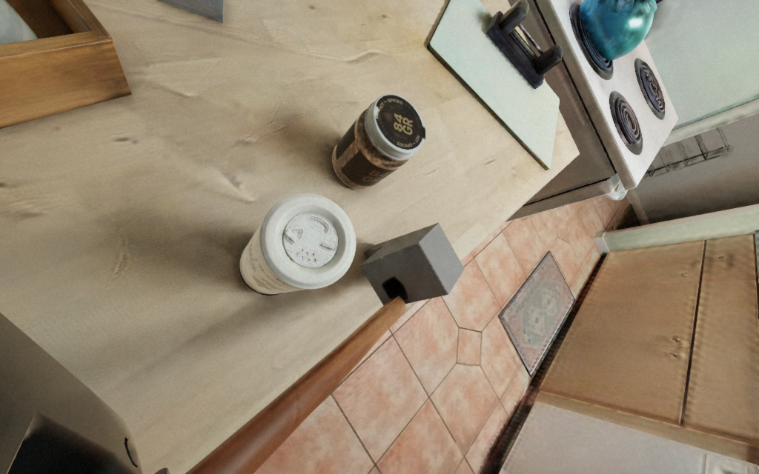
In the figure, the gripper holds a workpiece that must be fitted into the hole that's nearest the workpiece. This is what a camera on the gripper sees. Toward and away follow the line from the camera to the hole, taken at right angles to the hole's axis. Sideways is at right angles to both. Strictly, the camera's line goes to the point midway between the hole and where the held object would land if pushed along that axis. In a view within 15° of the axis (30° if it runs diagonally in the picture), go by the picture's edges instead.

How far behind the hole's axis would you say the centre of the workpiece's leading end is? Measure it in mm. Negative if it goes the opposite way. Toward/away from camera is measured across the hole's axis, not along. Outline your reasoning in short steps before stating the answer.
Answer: Leading end at x=397, y=304, hole at x=394, y=289
Gap along the axis ≈ 2.9 mm
Pushed straight in, it lands at x=399, y=302
Its miss has a component of 6.0 px away from the viewer
Scale that way ≈ 0.88 px/mm
Offset = 6.0 / 0.88 = 6.8 mm
Answer: 6.8

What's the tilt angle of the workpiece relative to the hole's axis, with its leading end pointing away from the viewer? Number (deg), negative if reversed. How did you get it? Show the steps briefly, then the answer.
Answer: Leading end at x=397, y=304
50 mm back along its center line: x=362, y=337
If it were straight, that would be at x=360, y=350
The difference has a component of 9.1 px toward the viewer
At about 0.87 px/mm, that's 9.1 / 0.87 = 10.5 mm
Its rear end leans asin(10.5 / 50) = 12° that way, so its leading end points away from the viewer
Answer: 12

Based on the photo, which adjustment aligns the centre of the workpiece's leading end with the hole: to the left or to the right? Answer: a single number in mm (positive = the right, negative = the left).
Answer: -9.3

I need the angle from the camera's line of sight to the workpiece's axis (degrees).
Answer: 37°

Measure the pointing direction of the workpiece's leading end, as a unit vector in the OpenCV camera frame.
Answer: [0.49, -0.21, 0.84]

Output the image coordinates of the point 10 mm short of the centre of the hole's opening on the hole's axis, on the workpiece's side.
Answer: x=387, y=296

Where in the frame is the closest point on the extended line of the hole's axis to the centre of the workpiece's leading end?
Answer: x=392, y=291

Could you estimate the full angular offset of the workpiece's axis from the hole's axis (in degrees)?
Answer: 13°
